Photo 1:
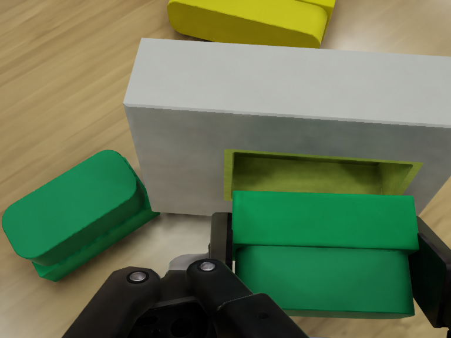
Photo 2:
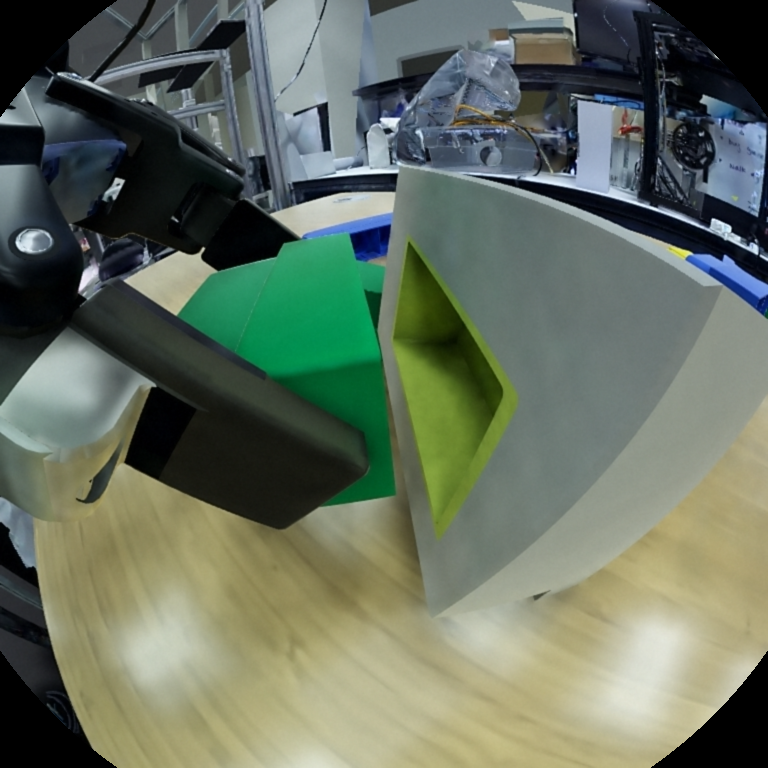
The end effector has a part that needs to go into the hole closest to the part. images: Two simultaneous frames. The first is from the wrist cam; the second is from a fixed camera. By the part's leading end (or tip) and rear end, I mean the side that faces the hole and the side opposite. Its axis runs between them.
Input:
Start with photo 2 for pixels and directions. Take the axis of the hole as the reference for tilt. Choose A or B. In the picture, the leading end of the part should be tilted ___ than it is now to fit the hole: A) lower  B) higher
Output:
A
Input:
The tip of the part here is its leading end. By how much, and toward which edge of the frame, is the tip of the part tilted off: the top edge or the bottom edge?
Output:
11.1° toward the top edge
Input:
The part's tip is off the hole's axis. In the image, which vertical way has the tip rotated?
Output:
Up
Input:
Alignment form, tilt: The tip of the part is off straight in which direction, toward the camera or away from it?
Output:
The tip is off straight by 4.0° toward the camera.
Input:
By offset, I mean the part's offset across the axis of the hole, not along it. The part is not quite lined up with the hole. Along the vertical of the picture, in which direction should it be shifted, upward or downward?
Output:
Downward
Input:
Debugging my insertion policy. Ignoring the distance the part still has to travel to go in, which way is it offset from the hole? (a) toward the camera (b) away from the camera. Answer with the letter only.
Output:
a
